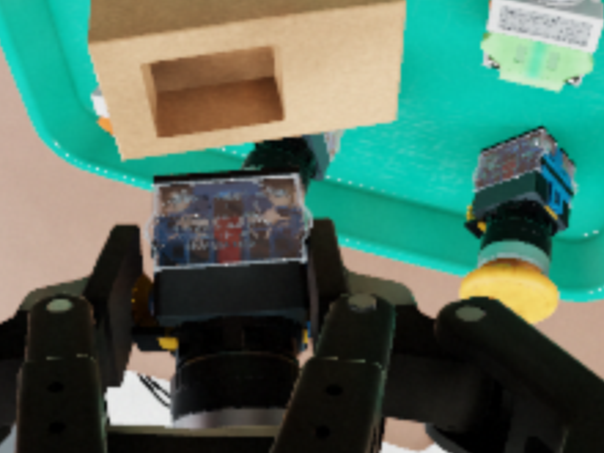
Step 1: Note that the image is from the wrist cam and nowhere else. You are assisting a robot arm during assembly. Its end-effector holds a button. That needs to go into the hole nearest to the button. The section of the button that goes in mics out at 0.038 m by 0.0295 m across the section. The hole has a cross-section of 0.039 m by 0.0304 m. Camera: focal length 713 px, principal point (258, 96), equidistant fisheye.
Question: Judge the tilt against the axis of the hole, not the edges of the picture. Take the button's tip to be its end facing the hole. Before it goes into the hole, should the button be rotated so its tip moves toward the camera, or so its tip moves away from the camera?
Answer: It should be rotated so its tip moves away from the camera.
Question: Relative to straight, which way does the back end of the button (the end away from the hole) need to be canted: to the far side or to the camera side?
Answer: Camera side
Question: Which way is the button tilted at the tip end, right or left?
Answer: Right
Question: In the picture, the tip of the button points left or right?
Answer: right
